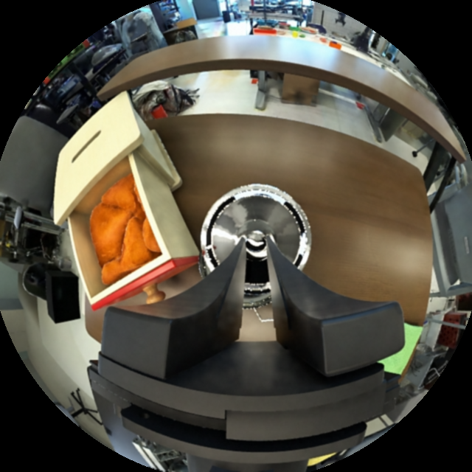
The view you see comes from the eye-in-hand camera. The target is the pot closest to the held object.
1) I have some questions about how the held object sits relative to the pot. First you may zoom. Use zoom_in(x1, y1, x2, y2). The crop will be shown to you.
zoom_in(130, 120, 350, 340)
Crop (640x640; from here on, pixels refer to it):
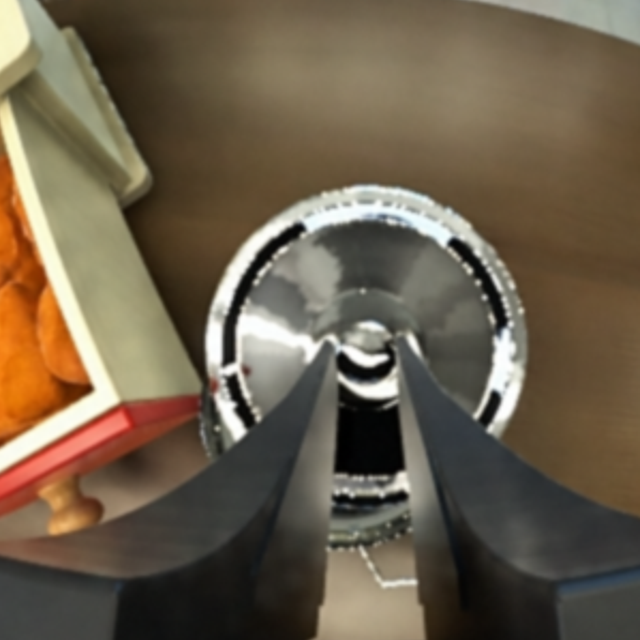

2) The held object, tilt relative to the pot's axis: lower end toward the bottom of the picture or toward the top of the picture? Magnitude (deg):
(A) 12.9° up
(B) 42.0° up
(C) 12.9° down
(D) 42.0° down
A

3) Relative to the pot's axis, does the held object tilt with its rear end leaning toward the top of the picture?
No

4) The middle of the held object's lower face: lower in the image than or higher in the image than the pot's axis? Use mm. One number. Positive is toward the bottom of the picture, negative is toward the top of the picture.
-15.9

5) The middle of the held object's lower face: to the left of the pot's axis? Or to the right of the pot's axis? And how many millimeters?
8.9 mm right

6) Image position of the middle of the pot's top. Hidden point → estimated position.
x=339, y=407

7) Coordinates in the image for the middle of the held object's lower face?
x=366, y=351

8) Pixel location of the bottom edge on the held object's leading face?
x=367, y=484

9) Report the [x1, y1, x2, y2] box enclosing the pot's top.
[199, 267, 481, 550]

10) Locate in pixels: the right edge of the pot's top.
x=482, y=403

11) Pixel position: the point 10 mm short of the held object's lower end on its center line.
x=365, y=354

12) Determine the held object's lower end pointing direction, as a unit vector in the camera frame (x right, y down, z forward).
[0.13, -0.05, 0.99]

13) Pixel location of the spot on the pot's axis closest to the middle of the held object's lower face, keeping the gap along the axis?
x=337, y=404

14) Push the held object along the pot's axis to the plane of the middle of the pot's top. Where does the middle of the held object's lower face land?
x=364, y=360
